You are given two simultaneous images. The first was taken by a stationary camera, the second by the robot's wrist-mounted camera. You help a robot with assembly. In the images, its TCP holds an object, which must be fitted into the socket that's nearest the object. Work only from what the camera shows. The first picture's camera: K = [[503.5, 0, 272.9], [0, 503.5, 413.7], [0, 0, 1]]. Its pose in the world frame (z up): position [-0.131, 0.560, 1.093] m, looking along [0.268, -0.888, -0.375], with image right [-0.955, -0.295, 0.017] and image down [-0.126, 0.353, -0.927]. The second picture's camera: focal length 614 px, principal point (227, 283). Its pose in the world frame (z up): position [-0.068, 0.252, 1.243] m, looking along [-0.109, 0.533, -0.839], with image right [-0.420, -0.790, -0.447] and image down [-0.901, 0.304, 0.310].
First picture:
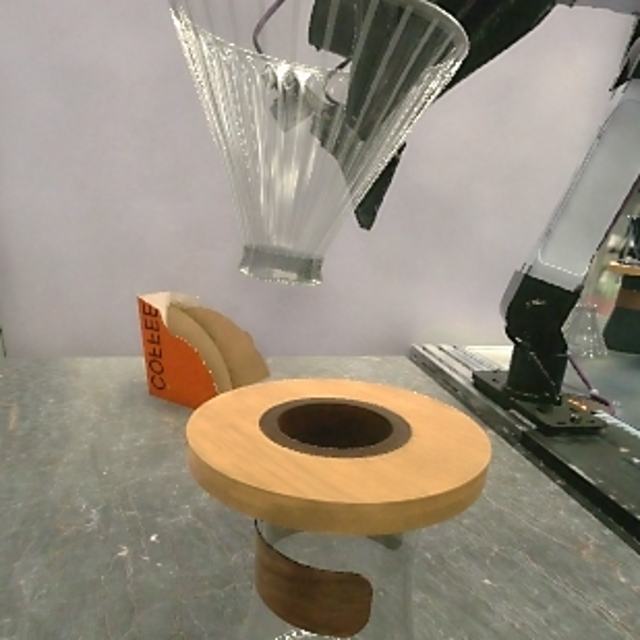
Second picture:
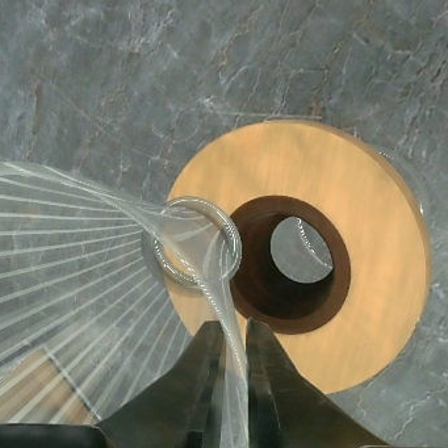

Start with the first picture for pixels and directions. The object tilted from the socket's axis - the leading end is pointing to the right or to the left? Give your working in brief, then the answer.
Leading end at (280, 277)
50 mm back along its center line: (302, 132)
If it were straight, that would be at (283, 131)
The difference has a component of 19.2 px to the right
At about 2.85 px/mm, that's 19.2 / 2.85 = 6.7 mm
Its tail end leans asin(6.7 / 50) = 8° that way, so its leading end points to the left
Final answer: Left
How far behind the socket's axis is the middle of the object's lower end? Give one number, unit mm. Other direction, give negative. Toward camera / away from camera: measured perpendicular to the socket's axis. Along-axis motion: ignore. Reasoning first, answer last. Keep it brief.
The first picture: leading end at (280, 277), socket at (334, 423)
The second picture: leading end at (196, 242), socket at (279, 267)
Let g be the gap along the axis, d the offset away from the first picture's camera, and s the offset to the right in the first picture
s ≈ -24.0 mm
In the first picture it looks 55.1 mm out along the axis: 0.92 g + 0.39 d + 0.02 s = 55.1
In the second picture it looks 17.1 mm out along the axis: 0.47 g - 0.88 d + 0.03 s = 17.1
Solving: g = 56.3 mm, d = 9.8 mm
Final answer: 9.8
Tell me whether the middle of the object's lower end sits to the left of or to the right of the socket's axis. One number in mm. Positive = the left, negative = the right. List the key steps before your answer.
Leading end at (280, 277), socket at (334, 423)
Gap along the axis ≈ 56.2 mm
Pushed straight in, it lands at (277, 411)
Its miss has a component of 57.4 px to the left
Scale that way ≈ 2.39 px/mm
Offset = 57.4 / 2.39 = 24.0 mm
Final answer: 24.0
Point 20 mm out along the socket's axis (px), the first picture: (337, 376)
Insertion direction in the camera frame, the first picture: [-0.02, 0.93, 0.37]
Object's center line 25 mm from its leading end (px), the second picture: (162, 272)
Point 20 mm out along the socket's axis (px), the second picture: (260, 282)
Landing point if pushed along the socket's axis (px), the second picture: (262, 208)
